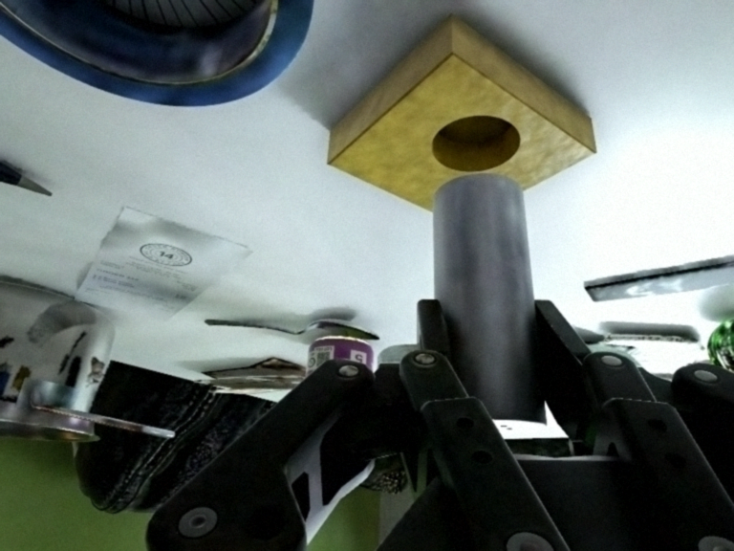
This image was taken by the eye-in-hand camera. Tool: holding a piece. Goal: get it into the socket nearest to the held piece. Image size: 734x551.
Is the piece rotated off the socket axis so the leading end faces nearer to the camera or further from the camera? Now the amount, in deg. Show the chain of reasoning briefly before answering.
If it were straight, the piece would be seen about 57° from end-on
It's seen about 58° from end-on
Its back end leans 58 - 57 = 1° further from the camera, so its leading end points nearer to the camera
Answer: nearer, 1 degree

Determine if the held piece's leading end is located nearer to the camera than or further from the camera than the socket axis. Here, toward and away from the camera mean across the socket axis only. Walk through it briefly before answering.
Leading end at (477, 199), socket at (475, 145)
Gap along the axis ≈ 28.4 mm
Pushed straight in, it lands at (474, 135)
Its miss has a component of 10.4 px nearer to the camera
Scale that way ≈ 1.69 px/mm
Offset = 10.4 / 1.69 = 6.2 mm
Answer: nearer

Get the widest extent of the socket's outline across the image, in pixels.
89 px

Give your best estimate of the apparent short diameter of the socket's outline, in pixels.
55 px

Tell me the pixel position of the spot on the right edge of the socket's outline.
(520, 141)

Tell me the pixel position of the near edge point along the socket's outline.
(473, 115)

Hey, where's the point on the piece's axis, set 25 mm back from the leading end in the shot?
(480, 263)

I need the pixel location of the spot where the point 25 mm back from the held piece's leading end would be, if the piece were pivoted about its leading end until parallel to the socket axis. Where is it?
(480, 262)

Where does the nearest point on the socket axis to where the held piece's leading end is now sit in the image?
(477, 208)

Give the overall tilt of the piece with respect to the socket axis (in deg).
1 degree
